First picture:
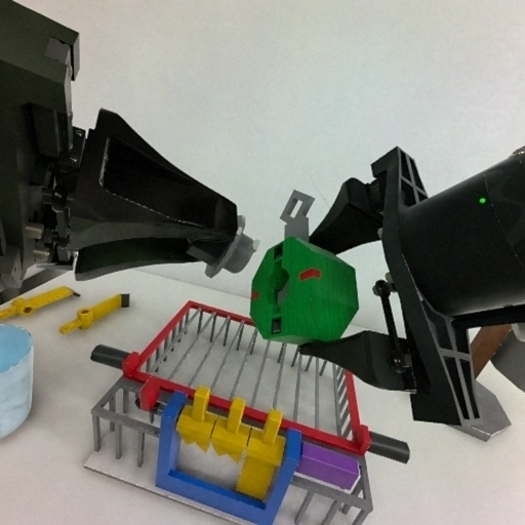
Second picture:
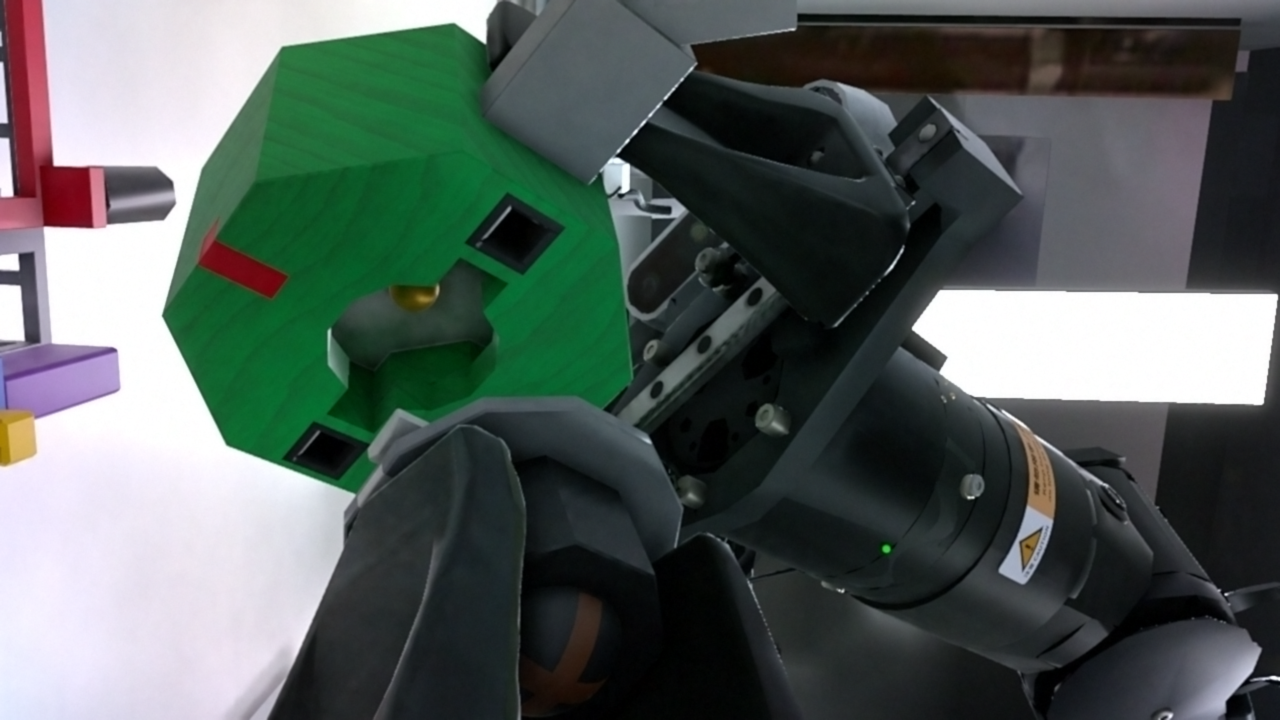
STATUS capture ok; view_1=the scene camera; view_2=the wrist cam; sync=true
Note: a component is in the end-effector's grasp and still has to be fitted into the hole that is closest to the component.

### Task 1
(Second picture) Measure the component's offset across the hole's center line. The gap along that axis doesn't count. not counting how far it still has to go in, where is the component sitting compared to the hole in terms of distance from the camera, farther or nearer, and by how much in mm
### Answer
nearer, 3.5 mm
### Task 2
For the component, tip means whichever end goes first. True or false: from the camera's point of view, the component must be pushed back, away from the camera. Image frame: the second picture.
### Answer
True
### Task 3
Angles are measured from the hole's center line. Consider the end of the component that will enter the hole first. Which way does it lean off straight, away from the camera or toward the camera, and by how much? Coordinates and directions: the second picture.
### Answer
Away from the camera, 14°
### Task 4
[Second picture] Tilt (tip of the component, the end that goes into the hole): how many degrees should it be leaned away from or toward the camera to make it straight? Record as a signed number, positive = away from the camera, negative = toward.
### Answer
-14°
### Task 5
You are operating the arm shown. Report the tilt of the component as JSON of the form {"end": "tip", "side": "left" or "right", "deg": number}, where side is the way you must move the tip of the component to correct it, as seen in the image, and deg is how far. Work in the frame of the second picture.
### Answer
{"end": "tip", "side": "right", "deg": 6}
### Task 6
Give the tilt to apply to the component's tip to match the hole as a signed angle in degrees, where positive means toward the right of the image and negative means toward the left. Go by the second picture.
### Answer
+6°
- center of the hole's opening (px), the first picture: [277, 286]
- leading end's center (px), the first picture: [245, 257]
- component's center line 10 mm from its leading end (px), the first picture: [231, 249]
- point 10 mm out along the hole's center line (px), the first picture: [265, 282]
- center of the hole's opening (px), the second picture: [415, 350]
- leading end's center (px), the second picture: [497, 478]
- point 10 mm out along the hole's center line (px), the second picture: [415, 395]
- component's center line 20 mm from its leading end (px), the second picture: [524, 575]
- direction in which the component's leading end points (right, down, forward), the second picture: [-0.27, -0.47, 0.84]
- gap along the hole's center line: 30.1 mm
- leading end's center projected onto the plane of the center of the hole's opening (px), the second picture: [486, 330]
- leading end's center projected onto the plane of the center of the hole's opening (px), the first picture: [284, 270]
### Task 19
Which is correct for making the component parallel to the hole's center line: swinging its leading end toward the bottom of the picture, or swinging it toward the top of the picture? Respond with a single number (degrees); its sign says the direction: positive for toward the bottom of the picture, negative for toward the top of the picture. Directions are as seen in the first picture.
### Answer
-11
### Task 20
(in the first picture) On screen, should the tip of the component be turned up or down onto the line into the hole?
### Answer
up
